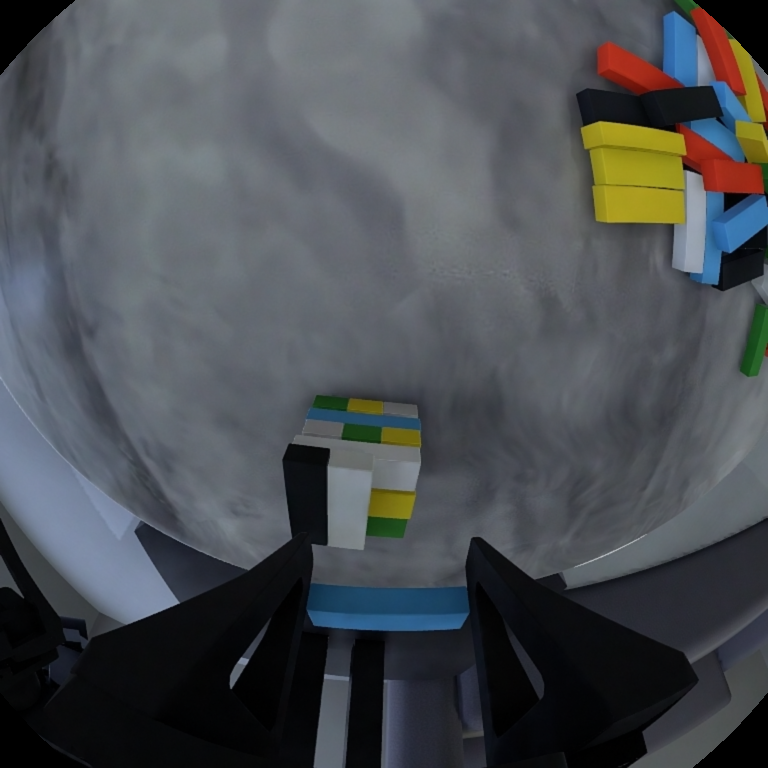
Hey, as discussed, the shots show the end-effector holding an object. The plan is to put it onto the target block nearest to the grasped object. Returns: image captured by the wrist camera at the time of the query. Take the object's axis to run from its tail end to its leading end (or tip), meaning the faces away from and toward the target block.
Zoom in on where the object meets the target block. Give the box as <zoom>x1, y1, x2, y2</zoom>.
<zoom>290, 450, 500, 660</zoom>
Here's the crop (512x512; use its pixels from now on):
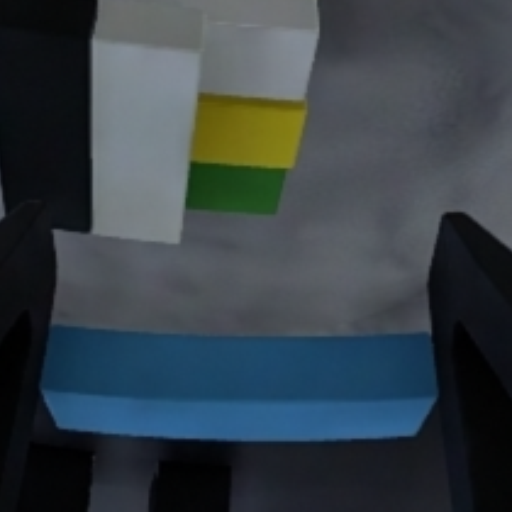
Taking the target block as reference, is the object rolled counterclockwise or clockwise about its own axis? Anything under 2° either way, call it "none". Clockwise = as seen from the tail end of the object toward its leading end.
counterclockwise
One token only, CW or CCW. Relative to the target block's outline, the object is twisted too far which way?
CCW
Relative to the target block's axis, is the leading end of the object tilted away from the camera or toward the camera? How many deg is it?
toward, 1°
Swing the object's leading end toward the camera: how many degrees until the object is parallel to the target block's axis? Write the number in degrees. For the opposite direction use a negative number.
-1
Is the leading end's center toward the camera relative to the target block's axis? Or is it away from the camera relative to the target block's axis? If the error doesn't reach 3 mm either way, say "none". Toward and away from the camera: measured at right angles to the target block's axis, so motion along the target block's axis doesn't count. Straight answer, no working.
none
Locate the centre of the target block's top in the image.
(245, 138)
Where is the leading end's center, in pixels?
(239, 358)
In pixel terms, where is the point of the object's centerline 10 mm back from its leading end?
(238, 421)
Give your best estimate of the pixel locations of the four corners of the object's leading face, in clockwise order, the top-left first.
(49, 322), (431, 330), (409, 376), (66, 369)
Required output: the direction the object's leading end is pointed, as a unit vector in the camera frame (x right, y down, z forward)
[0.02, -0.49, 0.87]
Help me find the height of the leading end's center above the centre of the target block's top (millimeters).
44.6 mm
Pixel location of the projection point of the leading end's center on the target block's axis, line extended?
(242, 364)
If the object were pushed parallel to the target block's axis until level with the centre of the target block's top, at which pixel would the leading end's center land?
(243, 131)
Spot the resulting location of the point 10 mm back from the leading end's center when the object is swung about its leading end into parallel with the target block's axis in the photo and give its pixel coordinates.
(238, 421)
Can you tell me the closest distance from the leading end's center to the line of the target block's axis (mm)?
2.0 mm
